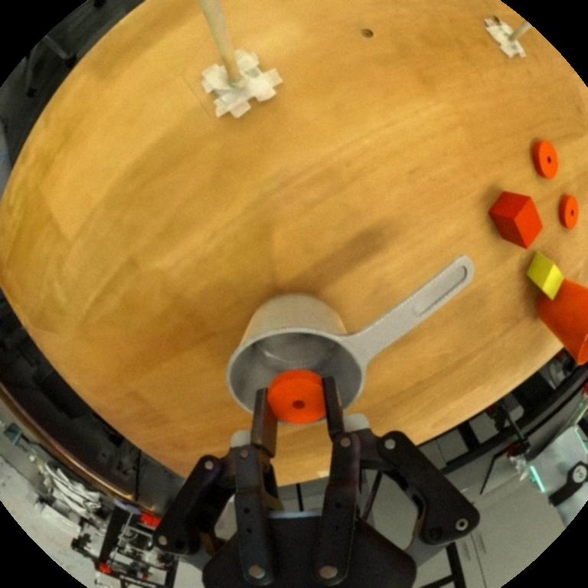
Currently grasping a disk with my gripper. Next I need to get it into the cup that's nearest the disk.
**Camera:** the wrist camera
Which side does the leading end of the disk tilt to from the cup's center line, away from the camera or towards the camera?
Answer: Away
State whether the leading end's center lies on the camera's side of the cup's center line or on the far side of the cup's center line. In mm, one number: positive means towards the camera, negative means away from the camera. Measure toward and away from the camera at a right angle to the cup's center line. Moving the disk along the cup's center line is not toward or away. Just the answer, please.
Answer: -1.1
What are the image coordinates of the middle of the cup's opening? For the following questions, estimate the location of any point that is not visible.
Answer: (295, 386)
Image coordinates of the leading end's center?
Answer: (298, 393)
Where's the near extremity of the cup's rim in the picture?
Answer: (295, 332)
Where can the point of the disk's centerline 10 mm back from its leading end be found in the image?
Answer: (298, 404)
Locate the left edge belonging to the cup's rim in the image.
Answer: (230, 384)
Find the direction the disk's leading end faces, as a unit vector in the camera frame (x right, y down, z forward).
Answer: [0.04, -0.33, 0.94]
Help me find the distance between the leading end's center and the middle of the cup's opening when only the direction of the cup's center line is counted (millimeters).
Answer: 4.2
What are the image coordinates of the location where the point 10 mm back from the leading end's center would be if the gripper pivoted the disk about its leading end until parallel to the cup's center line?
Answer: (298, 405)
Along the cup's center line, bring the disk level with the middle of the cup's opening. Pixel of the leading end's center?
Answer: (298, 388)
